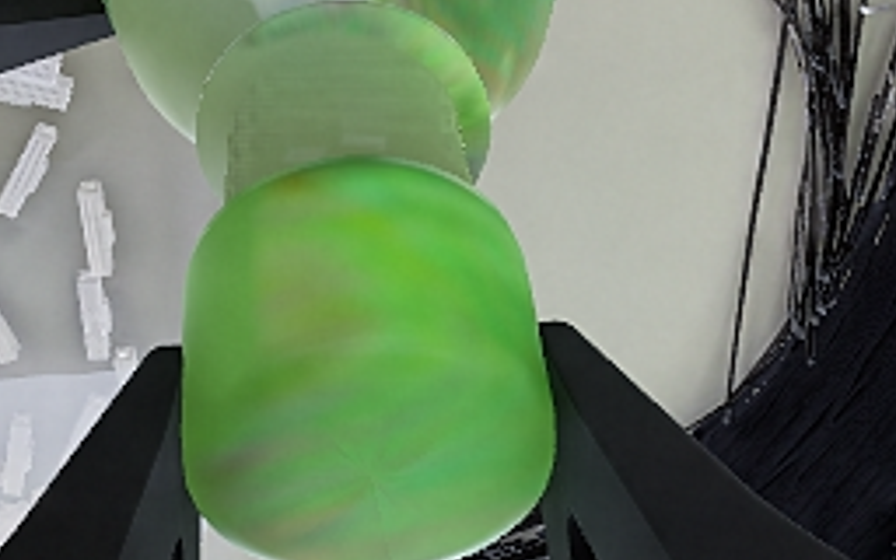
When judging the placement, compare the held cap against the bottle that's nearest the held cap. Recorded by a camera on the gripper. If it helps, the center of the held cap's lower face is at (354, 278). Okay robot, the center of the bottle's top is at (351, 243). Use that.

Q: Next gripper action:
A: Swing the held cap's back end 7.5° towards the camera, pivoting on its leading end. Move the held cap 1 mm away from the camera. Then slide it straight on.
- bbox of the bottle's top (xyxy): [221, 134, 481, 343]
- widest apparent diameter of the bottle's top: 260 px
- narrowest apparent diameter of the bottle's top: 207 px
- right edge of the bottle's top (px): (483, 235)
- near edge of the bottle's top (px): (345, 133)
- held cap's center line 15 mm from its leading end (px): (366, 427)
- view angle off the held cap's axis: 48.6°
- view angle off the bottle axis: 39.6°
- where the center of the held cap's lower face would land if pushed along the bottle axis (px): (352, 236)
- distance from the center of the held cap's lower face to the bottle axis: 1 mm
